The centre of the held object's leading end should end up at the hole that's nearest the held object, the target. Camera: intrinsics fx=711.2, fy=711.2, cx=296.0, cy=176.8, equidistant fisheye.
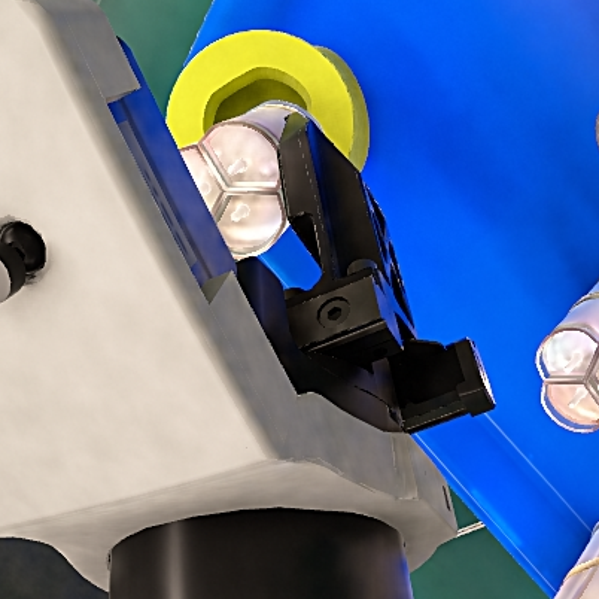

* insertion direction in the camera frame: [-0.02, -0.03, 1.00]
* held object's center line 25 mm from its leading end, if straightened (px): [272, 158]
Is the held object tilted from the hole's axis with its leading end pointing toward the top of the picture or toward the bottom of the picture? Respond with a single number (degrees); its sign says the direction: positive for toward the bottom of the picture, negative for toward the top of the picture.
-7
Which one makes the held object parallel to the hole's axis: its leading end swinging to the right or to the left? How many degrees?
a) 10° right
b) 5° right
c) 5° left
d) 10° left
d
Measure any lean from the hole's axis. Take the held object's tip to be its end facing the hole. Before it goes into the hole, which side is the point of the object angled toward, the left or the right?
It's angled toward the right.
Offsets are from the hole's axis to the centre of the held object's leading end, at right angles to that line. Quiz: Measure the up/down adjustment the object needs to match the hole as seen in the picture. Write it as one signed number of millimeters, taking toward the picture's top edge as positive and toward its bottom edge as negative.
+11.9 mm
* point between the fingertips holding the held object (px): [232, 148]
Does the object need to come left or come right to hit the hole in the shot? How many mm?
Left, 4.7 mm
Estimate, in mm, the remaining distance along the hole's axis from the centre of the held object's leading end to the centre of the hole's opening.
Unclear when looking along the axis: probably 0 to 24 mm. A look from the side would settle it.
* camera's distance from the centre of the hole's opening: 24.5 cm
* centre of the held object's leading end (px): [273, 158]
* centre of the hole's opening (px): [260, 123]
